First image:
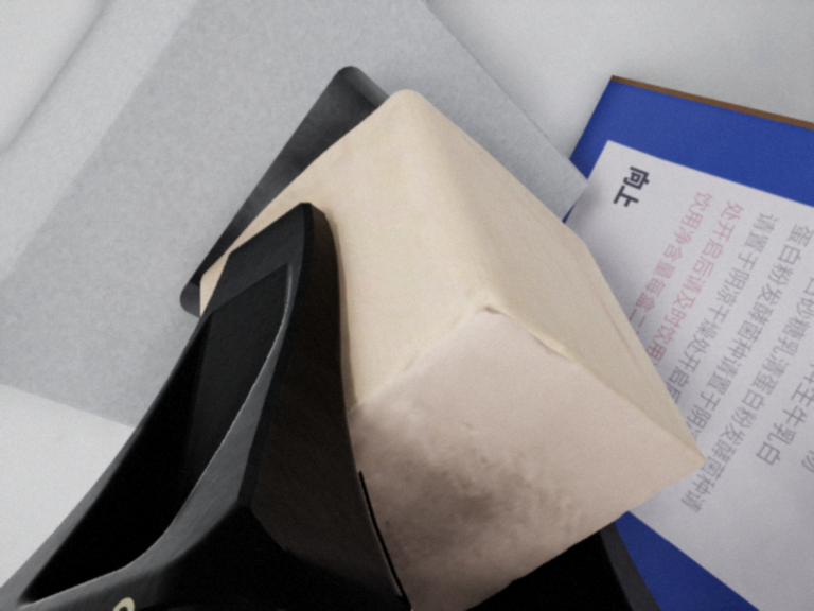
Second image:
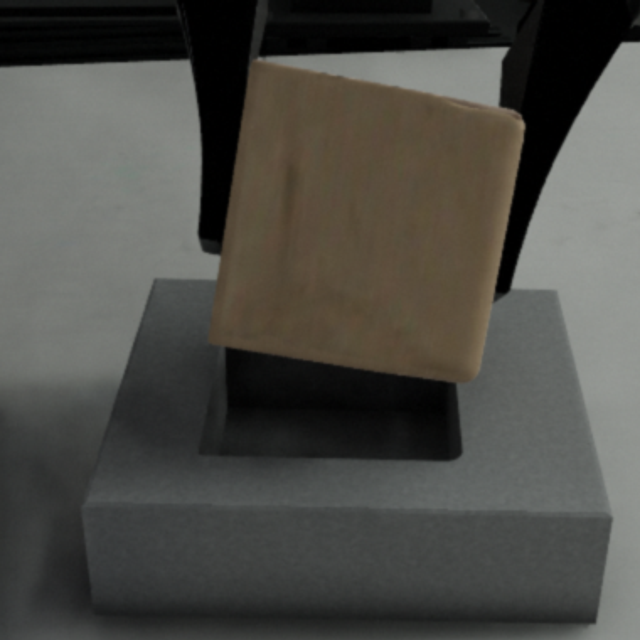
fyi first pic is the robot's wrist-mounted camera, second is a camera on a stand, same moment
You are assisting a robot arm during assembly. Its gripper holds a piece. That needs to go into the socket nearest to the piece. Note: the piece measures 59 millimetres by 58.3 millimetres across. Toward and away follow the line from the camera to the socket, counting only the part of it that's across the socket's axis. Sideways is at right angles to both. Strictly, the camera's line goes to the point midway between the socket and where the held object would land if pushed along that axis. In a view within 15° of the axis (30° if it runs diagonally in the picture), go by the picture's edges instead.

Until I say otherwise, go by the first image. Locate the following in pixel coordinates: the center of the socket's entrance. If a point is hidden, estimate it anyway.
(356, 248)
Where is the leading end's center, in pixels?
(396, 257)
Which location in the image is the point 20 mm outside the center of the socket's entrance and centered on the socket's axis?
(405, 288)
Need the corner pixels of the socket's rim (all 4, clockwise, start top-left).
(347, 57), (504, 202), (362, 396), (171, 304)
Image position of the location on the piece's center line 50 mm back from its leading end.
(452, 448)
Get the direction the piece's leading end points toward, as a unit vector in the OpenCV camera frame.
[-0.19, -0.67, 0.72]
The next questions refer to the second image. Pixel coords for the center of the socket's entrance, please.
(335, 388)
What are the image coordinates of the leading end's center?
(340, 348)
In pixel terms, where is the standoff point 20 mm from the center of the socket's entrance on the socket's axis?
(336, 317)
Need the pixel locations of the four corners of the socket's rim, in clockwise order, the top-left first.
(224, 326), (451, 332), (463, 461), (197, 455)
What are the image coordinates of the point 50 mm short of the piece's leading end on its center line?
(377, 135)
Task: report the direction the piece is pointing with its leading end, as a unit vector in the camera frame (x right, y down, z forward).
[-0.18, 0.97, 0.16]
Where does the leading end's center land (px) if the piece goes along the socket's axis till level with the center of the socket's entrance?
(339, 397)
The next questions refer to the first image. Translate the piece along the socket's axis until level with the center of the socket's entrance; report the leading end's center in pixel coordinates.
(362, 231)
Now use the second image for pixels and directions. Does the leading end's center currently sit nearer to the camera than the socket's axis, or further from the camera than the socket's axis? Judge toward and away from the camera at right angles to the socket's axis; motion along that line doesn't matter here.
nearer
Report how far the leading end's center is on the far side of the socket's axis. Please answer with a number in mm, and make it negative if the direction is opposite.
-3.8
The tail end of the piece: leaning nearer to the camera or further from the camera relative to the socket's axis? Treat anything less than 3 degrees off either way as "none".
further
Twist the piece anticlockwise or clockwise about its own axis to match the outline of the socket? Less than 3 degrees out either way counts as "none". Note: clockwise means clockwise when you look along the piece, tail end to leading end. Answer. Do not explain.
none
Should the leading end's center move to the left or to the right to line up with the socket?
left
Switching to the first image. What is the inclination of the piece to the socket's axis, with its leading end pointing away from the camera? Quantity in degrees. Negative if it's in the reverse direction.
8
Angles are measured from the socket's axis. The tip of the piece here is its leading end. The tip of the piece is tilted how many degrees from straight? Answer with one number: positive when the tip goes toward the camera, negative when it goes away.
-8°
